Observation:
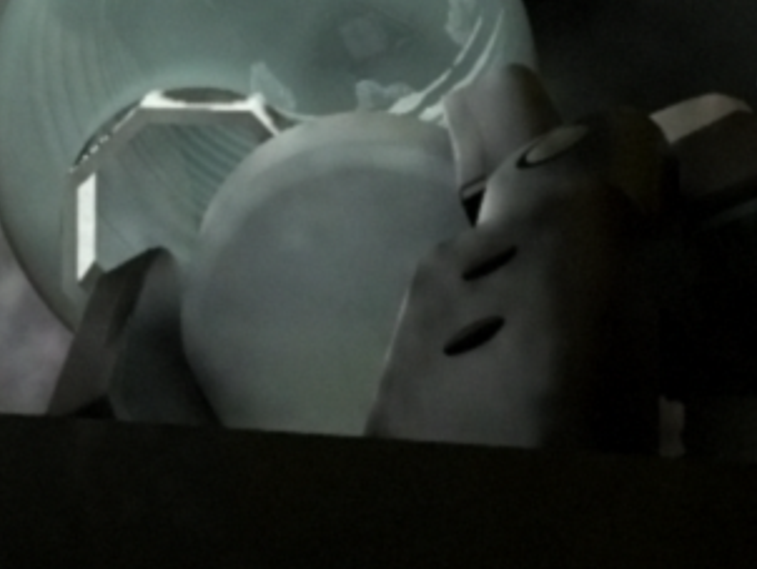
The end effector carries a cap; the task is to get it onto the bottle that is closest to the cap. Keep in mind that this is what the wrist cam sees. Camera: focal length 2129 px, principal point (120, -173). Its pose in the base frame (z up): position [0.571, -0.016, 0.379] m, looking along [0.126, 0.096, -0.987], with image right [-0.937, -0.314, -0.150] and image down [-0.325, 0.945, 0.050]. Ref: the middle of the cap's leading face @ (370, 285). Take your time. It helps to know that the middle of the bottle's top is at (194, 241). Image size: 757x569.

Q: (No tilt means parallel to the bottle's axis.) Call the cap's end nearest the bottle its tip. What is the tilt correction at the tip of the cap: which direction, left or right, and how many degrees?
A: Right, 2°
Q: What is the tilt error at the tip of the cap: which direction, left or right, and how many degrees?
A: Left, 2°
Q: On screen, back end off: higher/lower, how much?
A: Lower, 3°
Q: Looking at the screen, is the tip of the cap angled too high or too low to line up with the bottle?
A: Too high
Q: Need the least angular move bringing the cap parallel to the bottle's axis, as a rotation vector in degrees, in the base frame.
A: [2, 2, 0]
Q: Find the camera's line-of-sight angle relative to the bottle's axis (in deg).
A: 15°
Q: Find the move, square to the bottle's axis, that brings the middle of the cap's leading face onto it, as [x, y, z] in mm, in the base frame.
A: [14.9, 2.8, 0.0]
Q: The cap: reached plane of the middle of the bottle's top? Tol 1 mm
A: no
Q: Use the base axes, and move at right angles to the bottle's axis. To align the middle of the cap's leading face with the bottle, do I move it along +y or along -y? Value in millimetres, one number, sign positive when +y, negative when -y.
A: 2.8
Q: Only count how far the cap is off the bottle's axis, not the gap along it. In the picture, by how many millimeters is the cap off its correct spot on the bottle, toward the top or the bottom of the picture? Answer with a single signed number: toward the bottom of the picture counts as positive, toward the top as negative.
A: +2.1 mm
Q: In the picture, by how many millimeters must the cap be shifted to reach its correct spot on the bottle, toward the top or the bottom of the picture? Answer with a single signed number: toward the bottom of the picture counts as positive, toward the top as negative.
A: -2.1 mm
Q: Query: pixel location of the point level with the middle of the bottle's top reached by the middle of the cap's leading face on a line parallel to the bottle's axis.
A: (372, 273)
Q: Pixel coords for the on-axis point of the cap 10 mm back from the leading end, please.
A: (369, 325)
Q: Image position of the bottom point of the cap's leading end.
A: (369, 459)
